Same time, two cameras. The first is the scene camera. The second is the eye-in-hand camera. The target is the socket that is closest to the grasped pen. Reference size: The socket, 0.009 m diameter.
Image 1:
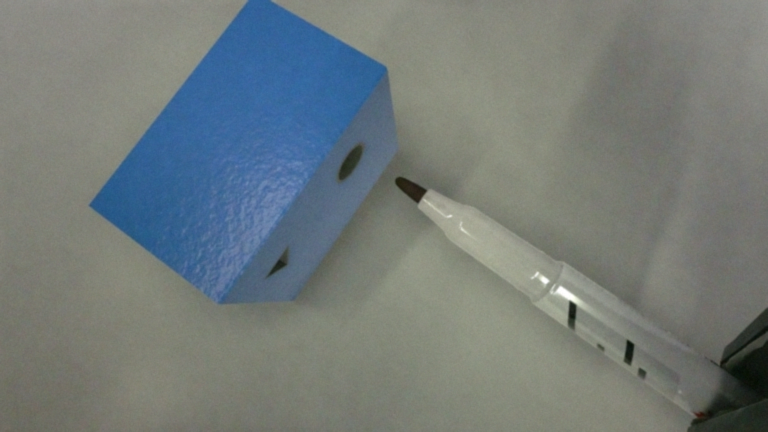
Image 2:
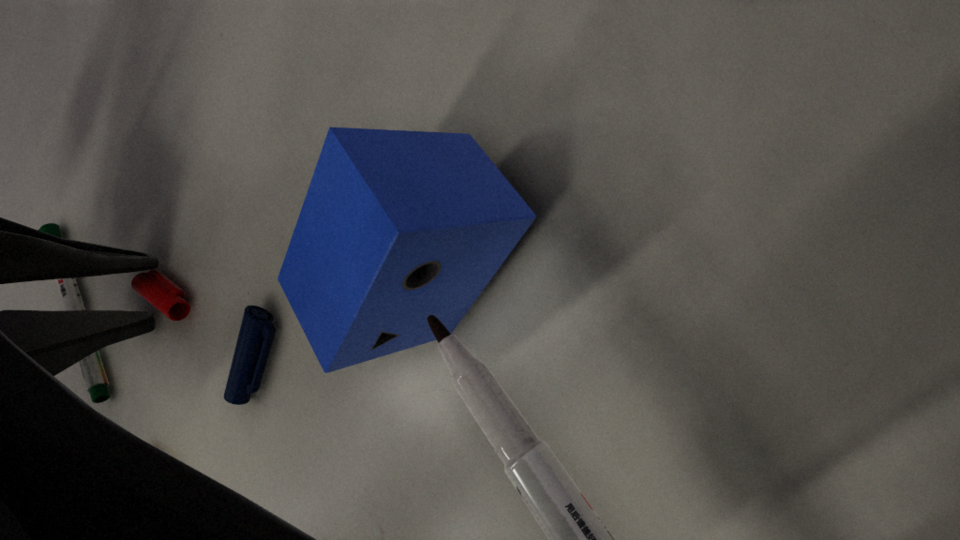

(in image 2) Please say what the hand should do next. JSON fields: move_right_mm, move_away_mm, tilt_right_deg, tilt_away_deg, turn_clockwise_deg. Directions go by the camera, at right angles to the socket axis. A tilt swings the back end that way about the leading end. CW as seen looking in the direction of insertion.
{"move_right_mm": 3.6, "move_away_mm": 4.7, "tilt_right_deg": -2, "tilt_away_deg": -4, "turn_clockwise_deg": 0}
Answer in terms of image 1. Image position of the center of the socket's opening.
(350, 162)
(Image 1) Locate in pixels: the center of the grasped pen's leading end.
(395, 178)
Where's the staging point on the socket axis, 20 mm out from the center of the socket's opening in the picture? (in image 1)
(425, 210)
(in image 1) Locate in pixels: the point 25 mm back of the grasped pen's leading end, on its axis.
(498, 249)
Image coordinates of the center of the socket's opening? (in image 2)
(422, 275)
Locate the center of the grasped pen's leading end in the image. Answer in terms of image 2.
(429, 315)
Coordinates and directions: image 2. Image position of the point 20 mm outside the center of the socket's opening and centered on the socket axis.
(465, 341)
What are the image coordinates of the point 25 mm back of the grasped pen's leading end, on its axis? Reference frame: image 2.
(493, 409)
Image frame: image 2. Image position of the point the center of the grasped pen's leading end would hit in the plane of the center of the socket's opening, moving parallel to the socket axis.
(404, 276)
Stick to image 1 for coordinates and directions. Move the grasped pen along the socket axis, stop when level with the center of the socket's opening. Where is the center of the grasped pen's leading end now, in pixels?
(349, 149)
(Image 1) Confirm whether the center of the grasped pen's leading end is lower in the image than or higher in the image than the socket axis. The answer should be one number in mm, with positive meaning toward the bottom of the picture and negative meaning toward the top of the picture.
-2.3
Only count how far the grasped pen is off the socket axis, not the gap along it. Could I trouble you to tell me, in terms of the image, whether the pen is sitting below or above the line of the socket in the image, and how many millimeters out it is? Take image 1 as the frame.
Above, 2.3 mm
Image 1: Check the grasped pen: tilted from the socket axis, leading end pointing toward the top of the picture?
yes
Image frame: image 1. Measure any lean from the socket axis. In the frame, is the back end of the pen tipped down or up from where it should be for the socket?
down
